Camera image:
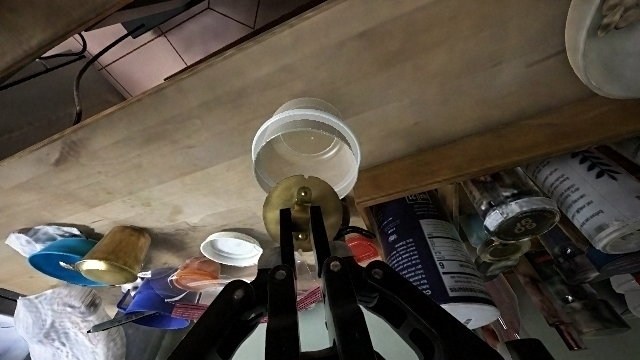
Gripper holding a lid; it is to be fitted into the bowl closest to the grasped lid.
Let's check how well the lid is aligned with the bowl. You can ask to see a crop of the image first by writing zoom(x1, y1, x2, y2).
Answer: zoom(210, 80, 430, 300)
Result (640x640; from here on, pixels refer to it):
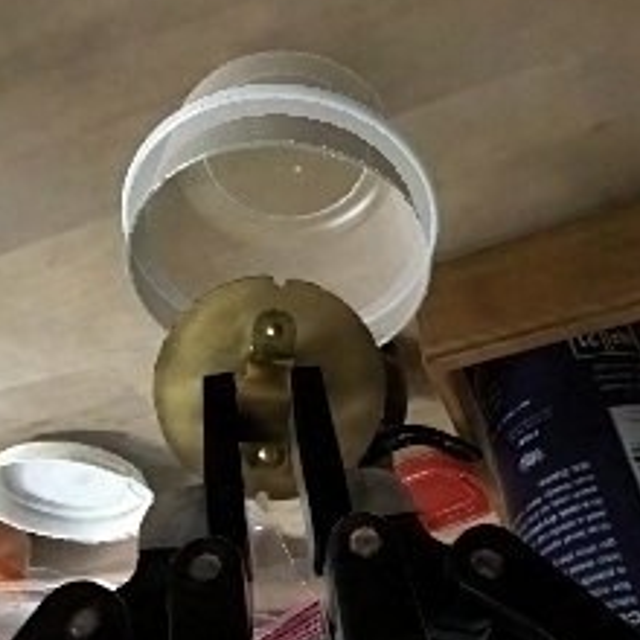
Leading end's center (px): (270, 389)
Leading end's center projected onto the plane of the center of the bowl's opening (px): (275, 302)
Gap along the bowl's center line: 32.4 mm
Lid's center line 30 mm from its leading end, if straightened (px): (263, 494)
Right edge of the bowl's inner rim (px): (425, 284)
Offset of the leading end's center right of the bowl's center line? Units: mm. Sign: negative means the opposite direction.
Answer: -0.5
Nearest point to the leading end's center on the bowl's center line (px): (274, 363)
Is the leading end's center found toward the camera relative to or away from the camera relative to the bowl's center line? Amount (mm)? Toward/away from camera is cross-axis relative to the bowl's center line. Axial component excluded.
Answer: Away, 10.5 mm
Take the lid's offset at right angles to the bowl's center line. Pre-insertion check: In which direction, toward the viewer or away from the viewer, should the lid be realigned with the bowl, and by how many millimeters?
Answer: Toward the viewer, 10.5 mm
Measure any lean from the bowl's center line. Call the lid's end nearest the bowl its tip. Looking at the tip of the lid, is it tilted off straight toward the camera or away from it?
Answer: Away
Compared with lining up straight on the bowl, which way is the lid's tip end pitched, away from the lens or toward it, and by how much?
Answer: Away from the lens, 37°
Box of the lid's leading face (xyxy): [154, 275, 385, 498]
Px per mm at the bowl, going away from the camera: 2.6
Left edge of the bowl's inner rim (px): (128, 266)
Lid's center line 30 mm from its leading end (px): (264, 425)
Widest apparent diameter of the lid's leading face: 231 px
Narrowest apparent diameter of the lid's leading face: 222 px
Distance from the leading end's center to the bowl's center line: 10.5 mm
